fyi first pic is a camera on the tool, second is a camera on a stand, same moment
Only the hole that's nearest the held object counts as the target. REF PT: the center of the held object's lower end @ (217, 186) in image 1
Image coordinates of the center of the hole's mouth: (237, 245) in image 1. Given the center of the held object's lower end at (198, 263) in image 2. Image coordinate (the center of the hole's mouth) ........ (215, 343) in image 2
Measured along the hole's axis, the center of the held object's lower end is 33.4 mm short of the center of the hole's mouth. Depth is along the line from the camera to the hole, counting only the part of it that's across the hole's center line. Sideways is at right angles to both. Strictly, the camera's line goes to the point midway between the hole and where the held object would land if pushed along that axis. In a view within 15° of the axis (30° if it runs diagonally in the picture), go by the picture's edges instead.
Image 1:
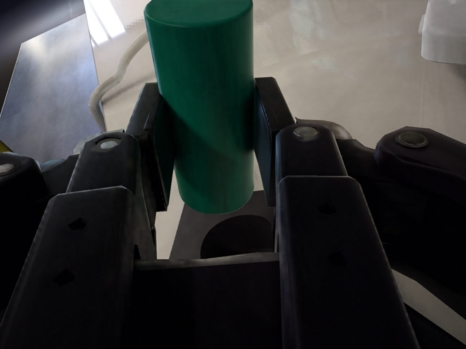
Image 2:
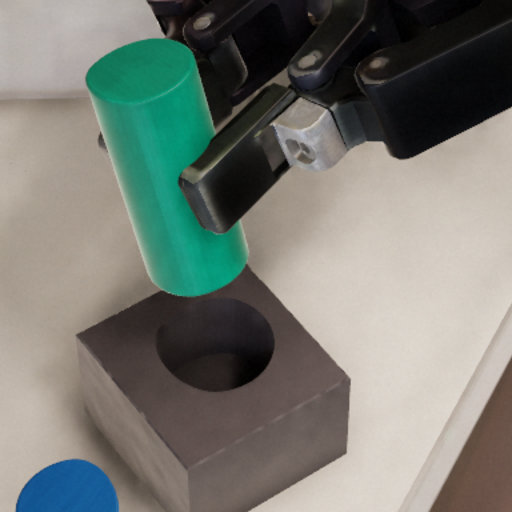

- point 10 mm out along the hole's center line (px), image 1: (229, 231)
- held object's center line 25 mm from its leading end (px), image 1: (211, 129)
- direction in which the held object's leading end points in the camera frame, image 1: [0.04, 0.74, 0.67]
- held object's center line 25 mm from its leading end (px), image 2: (176, 190)
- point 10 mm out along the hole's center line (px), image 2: (214, 321)
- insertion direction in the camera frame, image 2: [-0.06, 0.63, 0.78]
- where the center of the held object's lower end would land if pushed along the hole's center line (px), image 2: (202, 340)
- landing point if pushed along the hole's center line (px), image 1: (244, 239)

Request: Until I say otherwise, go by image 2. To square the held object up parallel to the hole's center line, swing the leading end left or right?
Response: left

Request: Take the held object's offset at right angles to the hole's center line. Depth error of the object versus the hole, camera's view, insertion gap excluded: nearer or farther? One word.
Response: farther

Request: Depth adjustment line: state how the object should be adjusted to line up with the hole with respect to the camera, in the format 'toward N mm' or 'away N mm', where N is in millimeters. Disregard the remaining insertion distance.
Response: toward 1.1 mm

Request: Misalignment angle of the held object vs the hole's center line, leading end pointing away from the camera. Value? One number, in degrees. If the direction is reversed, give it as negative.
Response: -10.9
